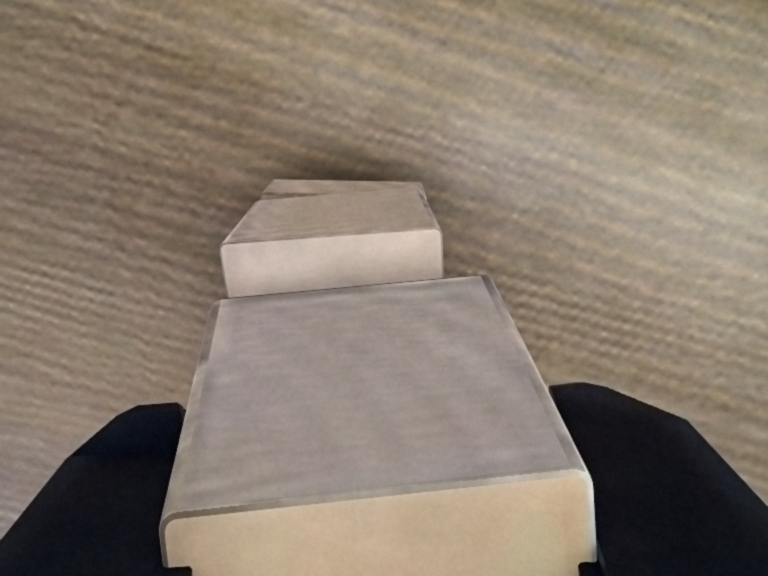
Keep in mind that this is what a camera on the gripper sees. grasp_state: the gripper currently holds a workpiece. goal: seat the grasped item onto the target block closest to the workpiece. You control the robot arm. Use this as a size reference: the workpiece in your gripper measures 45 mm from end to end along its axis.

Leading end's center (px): (367, 397)
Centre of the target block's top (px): (339, 334)
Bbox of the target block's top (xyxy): [217, 226, 452, 431]
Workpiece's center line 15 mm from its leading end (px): (370, 486)
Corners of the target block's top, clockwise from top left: (217, 243), (443, 226), (452, 417), (246, 431)
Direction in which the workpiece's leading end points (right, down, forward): [-0.04, -0.44, 0.90]
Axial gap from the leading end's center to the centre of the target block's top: 19.1 mm
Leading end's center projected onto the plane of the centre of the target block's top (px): (370, 335)

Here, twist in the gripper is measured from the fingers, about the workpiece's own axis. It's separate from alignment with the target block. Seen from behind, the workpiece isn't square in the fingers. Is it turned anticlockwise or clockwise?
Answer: anticlockwise

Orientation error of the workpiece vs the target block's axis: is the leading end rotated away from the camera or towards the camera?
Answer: Towards

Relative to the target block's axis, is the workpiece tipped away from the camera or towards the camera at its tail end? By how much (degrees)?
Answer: 8° away

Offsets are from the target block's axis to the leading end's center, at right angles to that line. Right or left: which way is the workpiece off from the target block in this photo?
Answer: It's off to the right.

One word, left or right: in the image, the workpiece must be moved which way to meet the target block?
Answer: left

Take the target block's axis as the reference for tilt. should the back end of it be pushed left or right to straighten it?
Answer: left

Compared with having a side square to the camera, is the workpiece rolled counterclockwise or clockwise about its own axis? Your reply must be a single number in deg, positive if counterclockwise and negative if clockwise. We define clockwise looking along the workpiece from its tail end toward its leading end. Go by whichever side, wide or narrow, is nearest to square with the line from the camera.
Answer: 6

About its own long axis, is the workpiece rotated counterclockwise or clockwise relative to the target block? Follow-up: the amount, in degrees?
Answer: 2° counterclockwise
